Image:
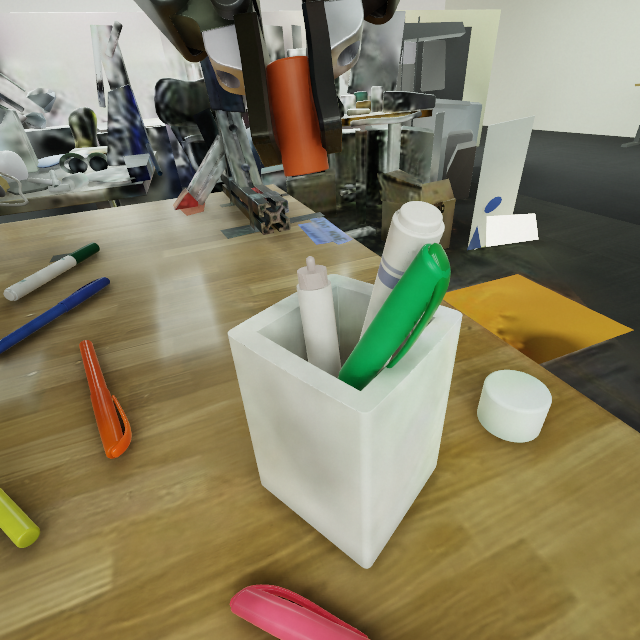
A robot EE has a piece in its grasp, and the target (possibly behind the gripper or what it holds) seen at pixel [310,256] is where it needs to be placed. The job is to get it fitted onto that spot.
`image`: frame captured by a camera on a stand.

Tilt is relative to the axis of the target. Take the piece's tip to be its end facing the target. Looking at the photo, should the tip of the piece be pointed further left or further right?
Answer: It should be pointed further left.

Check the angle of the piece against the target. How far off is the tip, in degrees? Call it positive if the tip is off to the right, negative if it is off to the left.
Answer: +5°

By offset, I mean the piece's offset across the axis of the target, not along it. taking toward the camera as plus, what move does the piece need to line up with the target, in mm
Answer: +2.1 mm

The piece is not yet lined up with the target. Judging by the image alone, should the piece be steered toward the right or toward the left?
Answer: Toward the left

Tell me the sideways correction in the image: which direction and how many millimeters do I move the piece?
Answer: Left, 1.2 mm

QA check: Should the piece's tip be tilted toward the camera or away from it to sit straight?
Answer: The tip should be tilted 7° away from the camera.

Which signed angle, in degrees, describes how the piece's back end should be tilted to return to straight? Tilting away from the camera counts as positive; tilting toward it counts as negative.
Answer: -7°

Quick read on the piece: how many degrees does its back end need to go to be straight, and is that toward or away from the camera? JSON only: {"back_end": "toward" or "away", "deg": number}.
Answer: {"back_end": "toward", "deg": 7}
